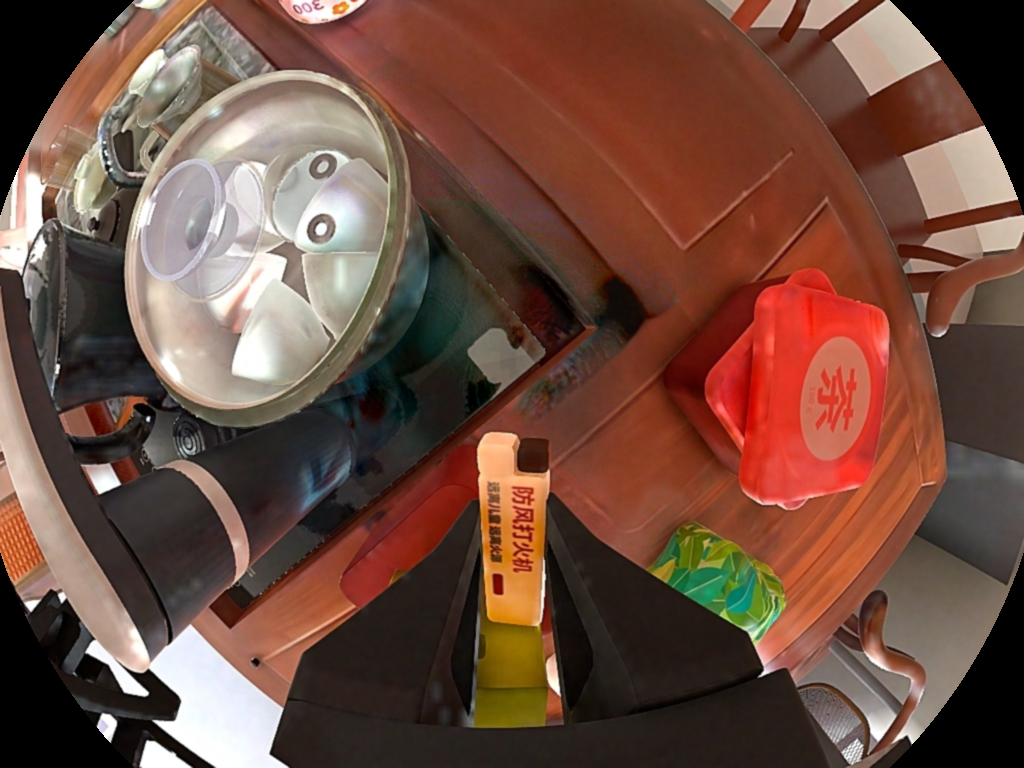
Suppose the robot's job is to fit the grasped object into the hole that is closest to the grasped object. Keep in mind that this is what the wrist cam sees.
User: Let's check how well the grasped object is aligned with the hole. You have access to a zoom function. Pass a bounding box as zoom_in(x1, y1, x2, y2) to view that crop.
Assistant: zoom_in(320, 430, 620, 730)
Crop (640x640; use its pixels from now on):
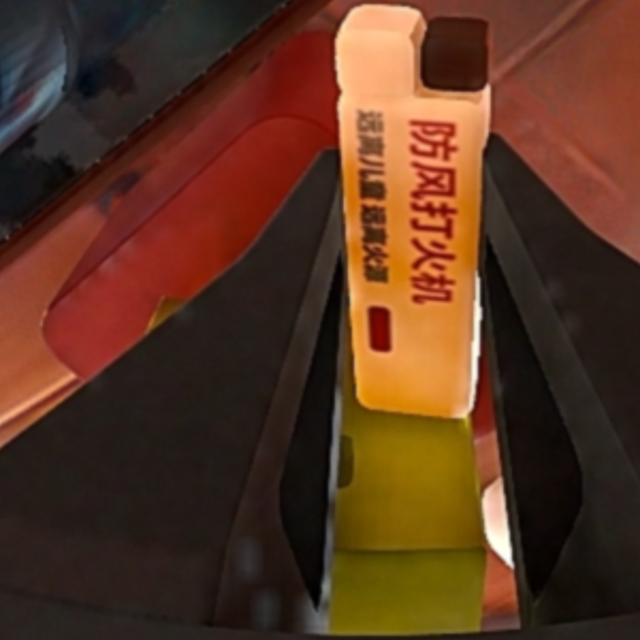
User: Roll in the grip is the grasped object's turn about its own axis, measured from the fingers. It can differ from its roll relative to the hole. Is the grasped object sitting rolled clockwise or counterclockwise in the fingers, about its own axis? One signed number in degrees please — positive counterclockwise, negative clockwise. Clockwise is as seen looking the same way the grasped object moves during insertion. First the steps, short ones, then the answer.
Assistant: Across its leading end, its midline runs from [364, 390] to [471, 402]
Square in the fingers, that would run from [362, 398] to [471, 395]
So it's rolled about 11° clockwise
Answer: -11
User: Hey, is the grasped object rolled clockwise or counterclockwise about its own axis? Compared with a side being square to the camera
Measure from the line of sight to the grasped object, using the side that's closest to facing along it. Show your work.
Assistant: Across its leading end, its midline runs from [364, 390] to [471, 402]
Square to the camera, that would run from [362, 397] to [471, 396]
So it's rolled about 9° clockwise
Answer: clockwise
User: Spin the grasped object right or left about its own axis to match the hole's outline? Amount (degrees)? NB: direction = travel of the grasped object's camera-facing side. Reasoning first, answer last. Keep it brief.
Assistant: Across its leading end, its midline runs from [364, 390] to [471, 402]
Matched to the hole, that would run from [362, 397] to [471, 395]
So it's rolled about 10° left
Answer: 10 degrees right
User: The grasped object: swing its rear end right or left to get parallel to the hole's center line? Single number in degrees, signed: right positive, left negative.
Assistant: 1
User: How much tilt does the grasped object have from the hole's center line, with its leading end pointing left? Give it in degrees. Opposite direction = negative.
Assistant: -1
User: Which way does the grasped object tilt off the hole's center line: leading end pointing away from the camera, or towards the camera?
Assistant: away
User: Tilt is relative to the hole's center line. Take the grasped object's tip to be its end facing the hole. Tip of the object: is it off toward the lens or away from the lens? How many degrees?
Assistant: Away from the lens, 7°
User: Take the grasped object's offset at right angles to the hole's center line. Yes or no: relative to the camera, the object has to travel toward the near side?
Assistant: Yes
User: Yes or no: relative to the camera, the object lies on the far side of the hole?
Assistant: Yes
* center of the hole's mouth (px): [283, 458]
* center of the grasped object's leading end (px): [417, 397]
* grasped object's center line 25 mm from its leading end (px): [416, 296]
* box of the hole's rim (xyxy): [207, 429, 355, 488]
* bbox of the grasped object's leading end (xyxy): [358, 372, 474, 422]
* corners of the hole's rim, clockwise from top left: [220, 429], [355, 435], [352, 488], [207, 480]
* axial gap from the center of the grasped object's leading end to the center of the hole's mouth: 1.1 mm
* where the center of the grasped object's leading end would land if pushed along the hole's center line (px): [417, 401]
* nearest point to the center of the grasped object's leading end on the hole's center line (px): [282, 454]
